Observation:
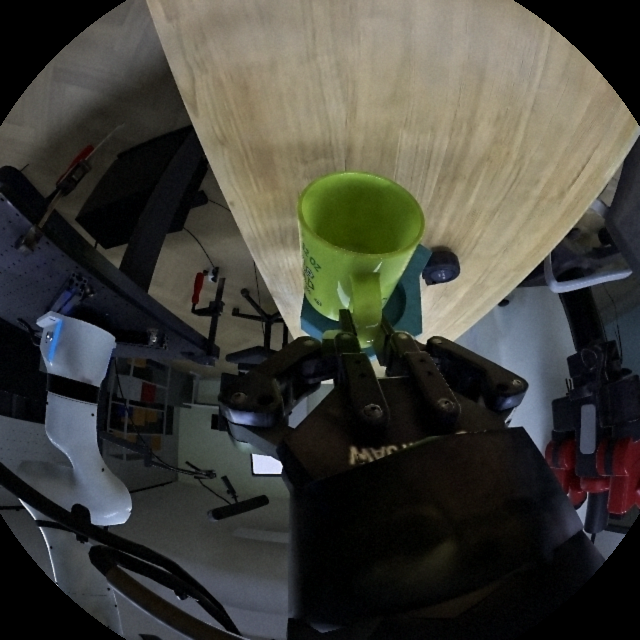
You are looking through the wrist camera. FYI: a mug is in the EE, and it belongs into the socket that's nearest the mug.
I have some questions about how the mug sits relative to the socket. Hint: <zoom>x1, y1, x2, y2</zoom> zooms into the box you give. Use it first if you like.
<zoom>260, 140, 480, 360</zoom>
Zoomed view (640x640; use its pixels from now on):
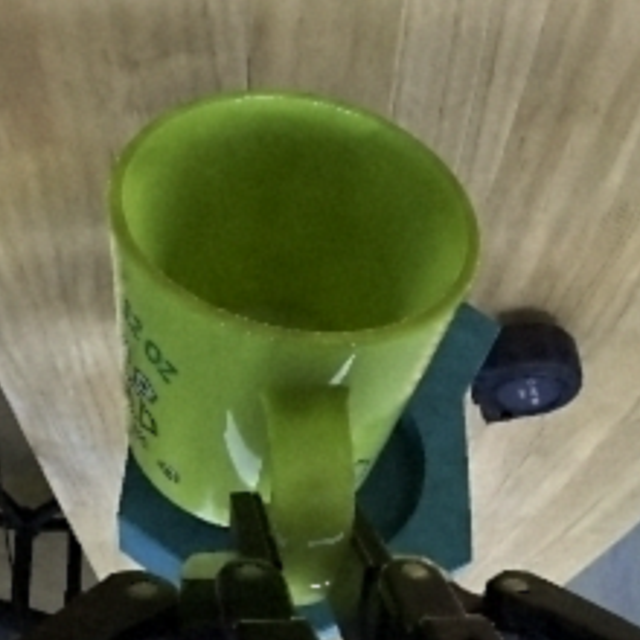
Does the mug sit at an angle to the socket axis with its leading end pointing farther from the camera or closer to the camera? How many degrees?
0 deg
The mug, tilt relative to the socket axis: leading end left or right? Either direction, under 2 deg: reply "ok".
ok
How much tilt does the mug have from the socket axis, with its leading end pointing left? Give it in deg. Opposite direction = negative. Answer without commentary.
-1
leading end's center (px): (253, 413)
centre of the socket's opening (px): (306, 445)
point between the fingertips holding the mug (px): (289, 533)
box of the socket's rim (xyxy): [181, 344, 425, 564]
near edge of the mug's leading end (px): (213, 525)
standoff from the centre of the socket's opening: 19.9 mm
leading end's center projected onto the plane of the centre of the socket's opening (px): (246, 442)
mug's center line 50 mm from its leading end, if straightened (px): (277, 319)
